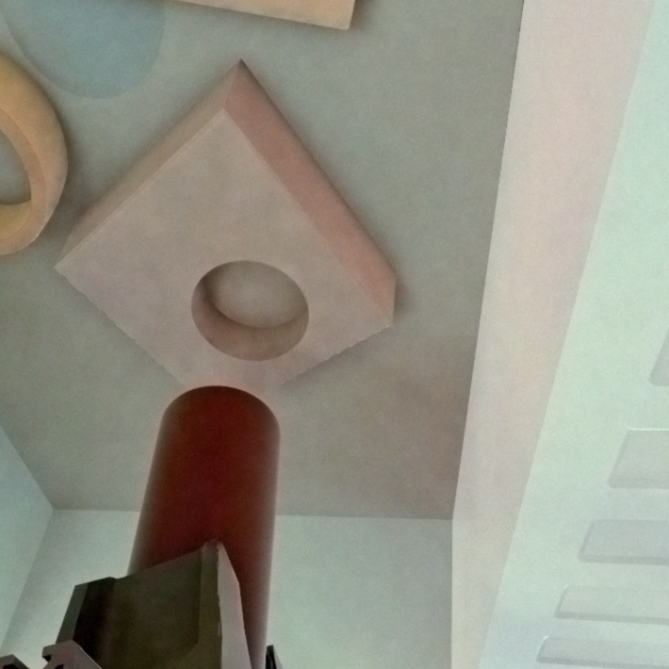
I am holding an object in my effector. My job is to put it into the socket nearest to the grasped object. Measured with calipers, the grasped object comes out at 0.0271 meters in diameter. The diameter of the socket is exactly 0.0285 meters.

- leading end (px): [220, 432]
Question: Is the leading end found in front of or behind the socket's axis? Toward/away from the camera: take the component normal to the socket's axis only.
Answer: behind
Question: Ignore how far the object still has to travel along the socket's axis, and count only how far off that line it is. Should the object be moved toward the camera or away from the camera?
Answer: toward the camera
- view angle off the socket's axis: 39°
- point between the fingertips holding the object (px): [200, 606]
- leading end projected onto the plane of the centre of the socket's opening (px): [243, 336]
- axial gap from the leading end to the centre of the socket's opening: 32.3 mm
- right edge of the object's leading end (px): [279, 444]
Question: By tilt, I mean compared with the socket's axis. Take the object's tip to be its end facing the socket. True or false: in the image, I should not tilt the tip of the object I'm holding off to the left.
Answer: True
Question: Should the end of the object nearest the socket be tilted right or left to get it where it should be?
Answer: right
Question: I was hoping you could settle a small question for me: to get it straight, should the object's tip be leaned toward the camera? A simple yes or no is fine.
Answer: Yes
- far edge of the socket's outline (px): [238, 358]
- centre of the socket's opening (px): [249, 314]
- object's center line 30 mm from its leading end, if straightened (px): [194, 542]
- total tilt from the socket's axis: 7°
